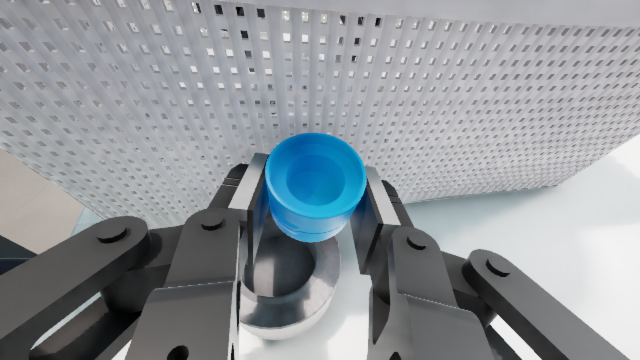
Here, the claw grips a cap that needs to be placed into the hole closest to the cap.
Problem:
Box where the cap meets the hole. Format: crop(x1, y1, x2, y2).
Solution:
crop(210, 110, 420, 320)
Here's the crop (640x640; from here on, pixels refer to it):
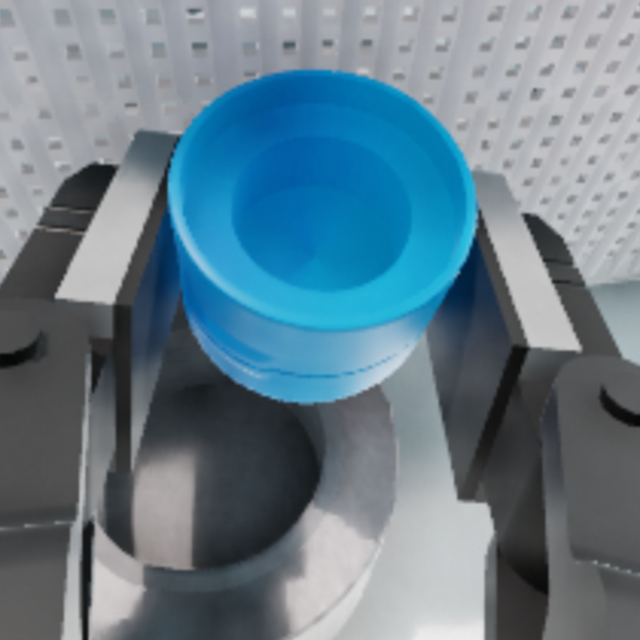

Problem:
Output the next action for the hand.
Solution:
Tilt the cap's upper end 2° to the left and 7° further from the camera, pivoting on its bottom. Shift the cap 14.7 mm to the left and 11.9 mm nearer to the camera. Then push it straight in.

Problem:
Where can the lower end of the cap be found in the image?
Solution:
(308, 287)

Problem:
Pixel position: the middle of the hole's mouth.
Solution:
(206, 444)

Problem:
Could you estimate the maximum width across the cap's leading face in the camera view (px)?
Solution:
243 px

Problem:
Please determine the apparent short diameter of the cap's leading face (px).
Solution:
219 px

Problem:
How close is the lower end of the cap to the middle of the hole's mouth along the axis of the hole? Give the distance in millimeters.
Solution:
22.1 mm

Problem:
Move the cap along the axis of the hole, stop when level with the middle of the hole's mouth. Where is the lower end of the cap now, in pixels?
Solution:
(302, 366)

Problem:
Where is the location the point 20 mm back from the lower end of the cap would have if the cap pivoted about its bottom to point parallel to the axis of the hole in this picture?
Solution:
(315, 189)
